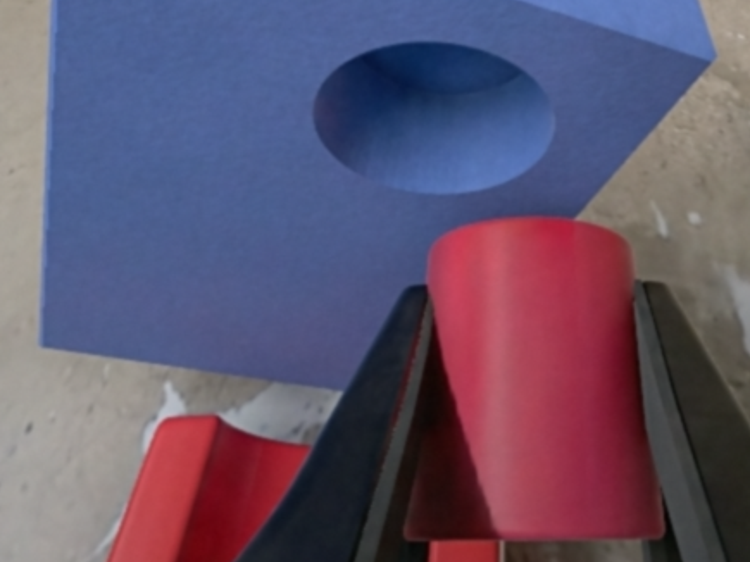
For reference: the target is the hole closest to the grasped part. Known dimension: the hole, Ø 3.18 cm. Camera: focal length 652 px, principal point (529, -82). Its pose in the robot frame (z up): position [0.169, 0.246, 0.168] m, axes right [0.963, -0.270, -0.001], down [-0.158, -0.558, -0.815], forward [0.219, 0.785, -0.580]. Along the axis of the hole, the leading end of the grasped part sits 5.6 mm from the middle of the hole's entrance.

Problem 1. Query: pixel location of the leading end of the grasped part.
(531, 251)
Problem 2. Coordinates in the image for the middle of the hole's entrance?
(435, 125)
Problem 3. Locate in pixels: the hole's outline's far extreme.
(437, 194)
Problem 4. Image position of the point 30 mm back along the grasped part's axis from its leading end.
(534, 535)
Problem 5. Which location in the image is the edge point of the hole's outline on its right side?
(554, 128)
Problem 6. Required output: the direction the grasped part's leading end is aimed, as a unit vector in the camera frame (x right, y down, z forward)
[-0.01, -0.72, 0.69]
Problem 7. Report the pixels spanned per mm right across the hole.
7.6
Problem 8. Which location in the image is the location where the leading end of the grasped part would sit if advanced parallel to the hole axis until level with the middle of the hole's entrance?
(530, 214)
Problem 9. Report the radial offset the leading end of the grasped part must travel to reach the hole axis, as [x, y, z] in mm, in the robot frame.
[-12.3, 3.2, 21.8]
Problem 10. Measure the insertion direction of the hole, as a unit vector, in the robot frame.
[0.25, 0.97, 0.00]
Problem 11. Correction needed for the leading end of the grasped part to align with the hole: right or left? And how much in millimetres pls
Left, 14.0 mm
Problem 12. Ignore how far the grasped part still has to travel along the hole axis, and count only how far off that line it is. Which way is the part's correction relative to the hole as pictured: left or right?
Left
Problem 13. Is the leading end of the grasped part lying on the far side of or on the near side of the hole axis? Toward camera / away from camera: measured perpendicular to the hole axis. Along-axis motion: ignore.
Far side
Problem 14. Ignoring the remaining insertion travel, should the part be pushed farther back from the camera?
No.
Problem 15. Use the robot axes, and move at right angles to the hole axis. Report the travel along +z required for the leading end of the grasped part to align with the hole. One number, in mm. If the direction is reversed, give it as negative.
21.8
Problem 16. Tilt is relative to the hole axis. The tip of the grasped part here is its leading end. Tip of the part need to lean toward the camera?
No
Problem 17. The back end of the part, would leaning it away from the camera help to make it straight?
No
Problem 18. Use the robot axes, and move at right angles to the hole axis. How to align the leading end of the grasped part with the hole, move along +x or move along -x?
-x
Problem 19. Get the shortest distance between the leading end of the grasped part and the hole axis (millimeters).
25.2 mm
